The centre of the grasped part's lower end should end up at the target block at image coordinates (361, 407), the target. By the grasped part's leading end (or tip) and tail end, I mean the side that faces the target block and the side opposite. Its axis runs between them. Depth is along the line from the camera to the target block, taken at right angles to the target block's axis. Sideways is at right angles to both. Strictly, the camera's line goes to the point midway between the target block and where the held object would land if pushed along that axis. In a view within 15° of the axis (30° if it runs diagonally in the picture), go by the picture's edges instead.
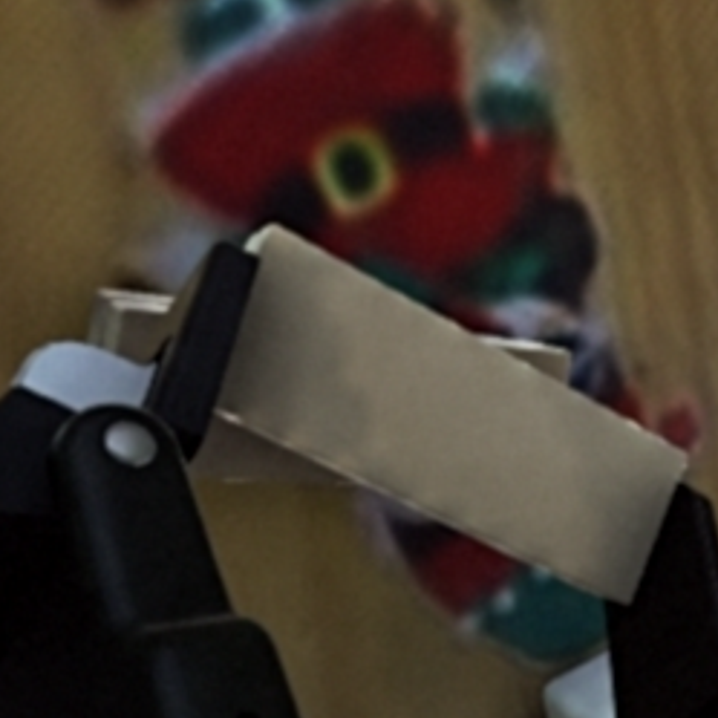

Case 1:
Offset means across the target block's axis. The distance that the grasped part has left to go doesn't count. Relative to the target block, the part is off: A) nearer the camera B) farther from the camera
B

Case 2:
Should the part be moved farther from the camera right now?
No

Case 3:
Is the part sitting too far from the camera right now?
Yes

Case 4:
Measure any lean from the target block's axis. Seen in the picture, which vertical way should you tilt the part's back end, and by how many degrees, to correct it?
Down, 7°

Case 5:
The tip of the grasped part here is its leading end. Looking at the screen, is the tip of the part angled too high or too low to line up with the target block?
Too low

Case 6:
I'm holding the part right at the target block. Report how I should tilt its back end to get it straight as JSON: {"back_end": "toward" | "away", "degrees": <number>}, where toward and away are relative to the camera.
{"back_end": "away", "degrees": 6}

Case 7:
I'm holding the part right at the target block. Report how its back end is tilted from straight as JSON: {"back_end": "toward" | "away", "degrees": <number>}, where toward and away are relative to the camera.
{"back_end": "toward", "degrees": 6}

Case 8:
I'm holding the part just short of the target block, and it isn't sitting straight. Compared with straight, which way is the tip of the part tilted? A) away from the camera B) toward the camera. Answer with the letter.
A

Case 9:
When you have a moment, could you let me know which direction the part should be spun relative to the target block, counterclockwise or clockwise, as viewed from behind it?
Counterclockwise

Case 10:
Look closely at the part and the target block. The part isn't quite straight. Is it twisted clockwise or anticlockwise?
clockwise

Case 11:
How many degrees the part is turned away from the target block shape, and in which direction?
22° clockwise
